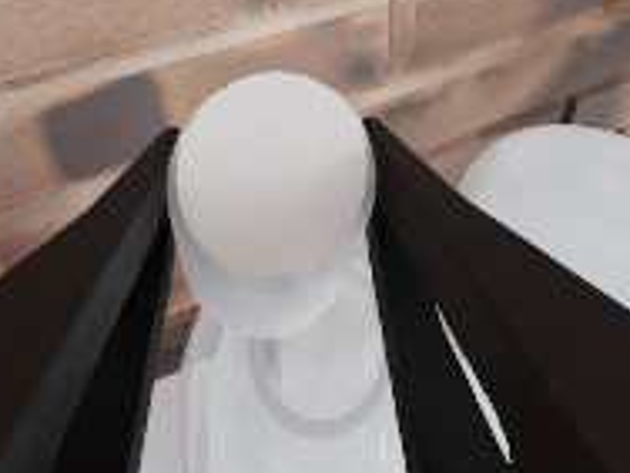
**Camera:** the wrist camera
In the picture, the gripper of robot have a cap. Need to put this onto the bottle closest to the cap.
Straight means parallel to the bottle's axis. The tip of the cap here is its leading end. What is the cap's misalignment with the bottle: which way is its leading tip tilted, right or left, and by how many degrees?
Left, 4 degrees
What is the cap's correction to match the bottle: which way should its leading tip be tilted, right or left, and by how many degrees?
Right, 4 degrees
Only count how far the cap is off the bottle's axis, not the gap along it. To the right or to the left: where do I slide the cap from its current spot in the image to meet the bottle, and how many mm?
To the right, 10 mm
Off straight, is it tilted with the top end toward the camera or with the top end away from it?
Top toward
